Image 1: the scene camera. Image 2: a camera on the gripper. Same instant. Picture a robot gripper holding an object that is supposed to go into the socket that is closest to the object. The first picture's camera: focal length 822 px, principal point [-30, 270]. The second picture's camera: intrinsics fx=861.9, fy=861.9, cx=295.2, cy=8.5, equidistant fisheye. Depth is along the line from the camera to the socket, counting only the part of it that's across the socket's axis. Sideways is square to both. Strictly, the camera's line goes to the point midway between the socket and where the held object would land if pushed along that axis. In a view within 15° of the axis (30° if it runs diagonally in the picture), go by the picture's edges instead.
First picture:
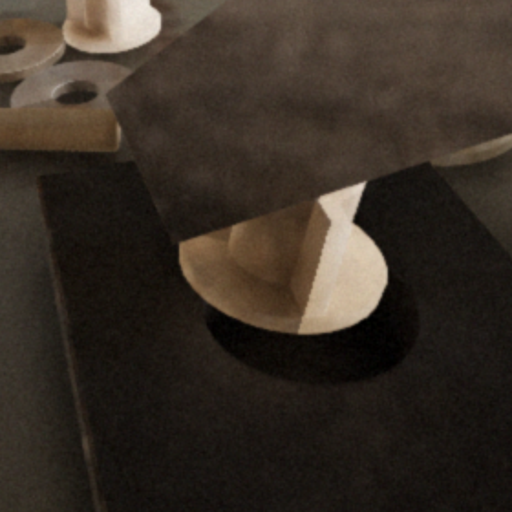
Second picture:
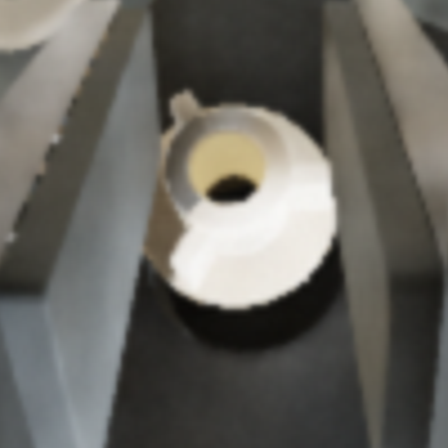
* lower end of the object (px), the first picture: [277, 266]
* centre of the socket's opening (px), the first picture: [307, 307]
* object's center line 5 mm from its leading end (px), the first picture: [286, 234]
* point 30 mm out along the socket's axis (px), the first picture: [337, 89]
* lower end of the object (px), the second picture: [235, 206]
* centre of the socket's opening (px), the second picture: [245, 251]
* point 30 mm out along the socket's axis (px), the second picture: [194, 172]
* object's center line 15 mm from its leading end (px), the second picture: [229, 175]
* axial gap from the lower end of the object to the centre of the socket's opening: 4.1 mm
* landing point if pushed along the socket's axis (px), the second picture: [240, 216]
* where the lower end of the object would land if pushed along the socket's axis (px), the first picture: [275, 291]

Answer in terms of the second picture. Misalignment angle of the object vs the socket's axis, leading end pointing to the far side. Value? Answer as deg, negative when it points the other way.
7

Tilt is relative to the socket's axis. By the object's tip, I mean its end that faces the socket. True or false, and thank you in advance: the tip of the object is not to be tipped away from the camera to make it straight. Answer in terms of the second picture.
True

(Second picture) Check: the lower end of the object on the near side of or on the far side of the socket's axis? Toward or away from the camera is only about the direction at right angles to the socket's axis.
far side

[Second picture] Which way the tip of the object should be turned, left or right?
It should be turned to the right.

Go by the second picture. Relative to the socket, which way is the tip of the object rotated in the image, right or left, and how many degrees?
Left, 4 degrees
